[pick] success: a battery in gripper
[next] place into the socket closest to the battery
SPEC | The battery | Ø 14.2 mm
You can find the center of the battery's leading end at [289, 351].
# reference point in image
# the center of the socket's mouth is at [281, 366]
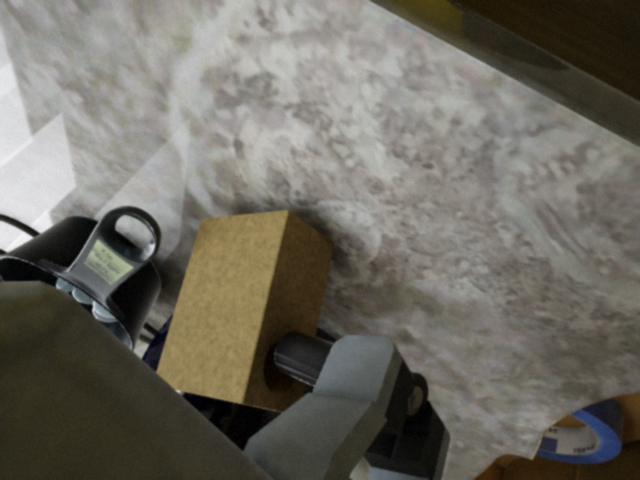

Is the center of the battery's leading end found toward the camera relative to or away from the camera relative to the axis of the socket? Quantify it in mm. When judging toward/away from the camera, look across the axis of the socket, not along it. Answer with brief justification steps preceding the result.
Leading end at [289, 351], socket at [281, 366]
Gap along the axis ≈ 2.1 mm
Pushed straight in, it lands at [285, 350]
Its miss has a component of 0.9 px away from the camera
Scale that way ≈ 1.97 px/mm
Offset = 0.9 / 1.97 = 0.5 mm
So: 0.5 mm away

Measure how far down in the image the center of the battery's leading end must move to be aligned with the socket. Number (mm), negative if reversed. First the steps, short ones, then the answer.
Leading end at [289, 351], socket at [281, 366]
Gap along the axis ≈ 2.1 mm
Pushed straight in, it lands at [285, 350]
Its miss has a component of 16.4 px up in the image
Scale that way ≈ 3.13 px/mm
Offset = 16.4 / 3.13 = 5.2 mm
So: +5.2

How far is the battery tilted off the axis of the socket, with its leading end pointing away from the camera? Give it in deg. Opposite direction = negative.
+7

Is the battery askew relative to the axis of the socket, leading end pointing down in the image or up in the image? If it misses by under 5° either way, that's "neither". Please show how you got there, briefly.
Leading end at [289, 351]
50 mm back along its center line: [415, 401]
If it were straight, that would be at [431, 367]
The difference has a component of 35.5 px down in the image
At about 3.93 px/mm, that's 35.5 / 3.93 = 9.0 mm
Its tail end leans asin(9.0 / 50) = 10° that way, so its leading end points up in the image
So: Up
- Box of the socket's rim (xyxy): [263, 339, 298, 394]
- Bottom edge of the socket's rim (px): [278, 394]
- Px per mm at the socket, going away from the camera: 2.0
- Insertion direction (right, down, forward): [-0.80, 0.04, 0.60]
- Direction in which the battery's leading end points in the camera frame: [-0.69, -0.10, 0.72]
